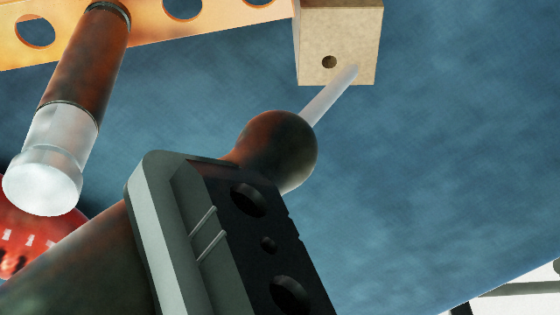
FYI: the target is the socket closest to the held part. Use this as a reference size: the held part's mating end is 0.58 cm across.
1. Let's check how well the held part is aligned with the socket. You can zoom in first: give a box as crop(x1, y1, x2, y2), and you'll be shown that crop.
crop(270, 0, 410, 140)
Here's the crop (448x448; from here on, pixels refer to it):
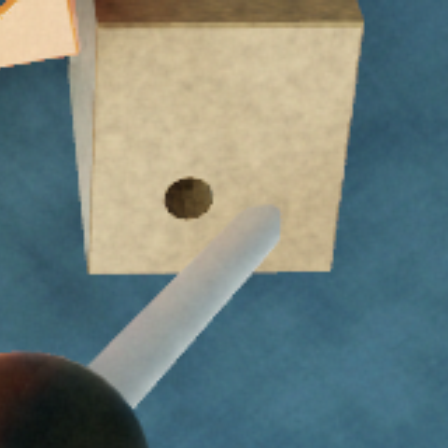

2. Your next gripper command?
Tilt the held part's tail end 17° right and 22° away from the camera, pivoting on its leading end. Move the held part 10 mm left and 4 mm away from the camera. Then push it straight in.

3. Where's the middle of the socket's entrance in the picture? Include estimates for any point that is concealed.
(188, 198)

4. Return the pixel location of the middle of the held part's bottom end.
(270, 214)

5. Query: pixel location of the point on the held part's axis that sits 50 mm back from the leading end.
(152, 342)

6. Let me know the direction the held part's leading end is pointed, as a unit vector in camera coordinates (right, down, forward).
[0.34, -0.38, 0.86]

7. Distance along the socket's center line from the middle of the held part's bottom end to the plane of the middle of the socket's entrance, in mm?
13 mm

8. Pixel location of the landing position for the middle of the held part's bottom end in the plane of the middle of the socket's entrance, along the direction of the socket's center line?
(257, 158)
